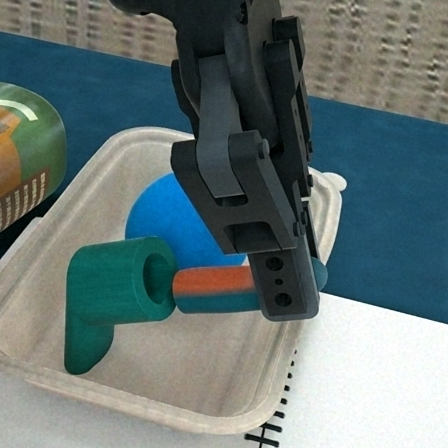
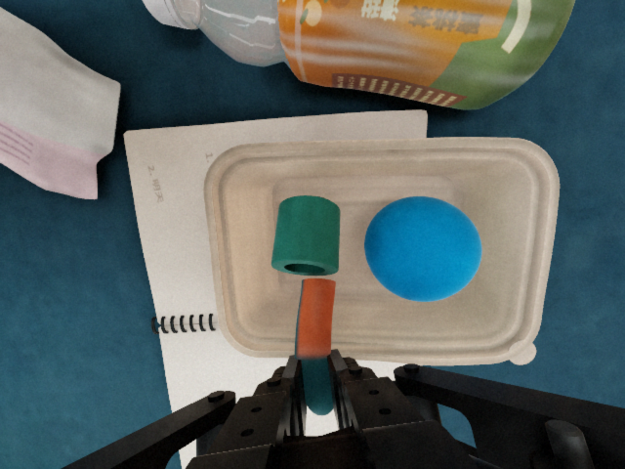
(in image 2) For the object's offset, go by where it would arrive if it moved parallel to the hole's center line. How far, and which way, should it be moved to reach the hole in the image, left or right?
8.0 mm left
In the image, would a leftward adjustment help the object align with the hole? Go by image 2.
Yes
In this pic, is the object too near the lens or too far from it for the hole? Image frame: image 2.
Too far
